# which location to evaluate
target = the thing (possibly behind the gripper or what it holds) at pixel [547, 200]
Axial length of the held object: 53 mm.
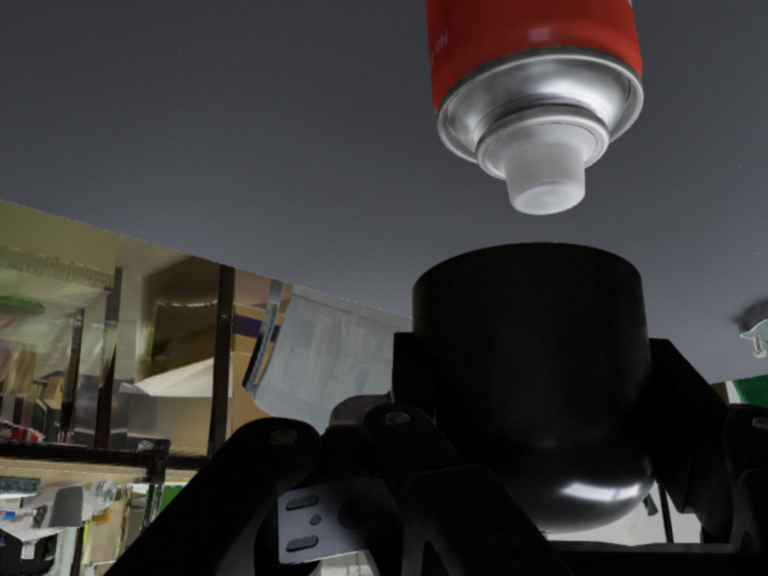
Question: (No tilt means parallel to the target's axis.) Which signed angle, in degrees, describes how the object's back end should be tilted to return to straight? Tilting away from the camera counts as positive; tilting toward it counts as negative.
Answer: +4°

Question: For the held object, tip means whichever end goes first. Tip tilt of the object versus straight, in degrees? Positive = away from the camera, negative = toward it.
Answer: +4°

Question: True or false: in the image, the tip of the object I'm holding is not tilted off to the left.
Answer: True

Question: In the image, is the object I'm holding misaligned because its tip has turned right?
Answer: Yes
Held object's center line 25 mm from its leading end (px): (530, 397)
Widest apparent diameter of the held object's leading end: 229 px
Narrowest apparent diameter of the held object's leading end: 88 px
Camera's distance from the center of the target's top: 18.1 cm
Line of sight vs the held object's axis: 67 degrees
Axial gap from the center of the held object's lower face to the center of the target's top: 22.1 mm
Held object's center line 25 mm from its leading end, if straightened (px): (534, 399)
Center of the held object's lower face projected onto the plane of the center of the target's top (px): (515, 206)
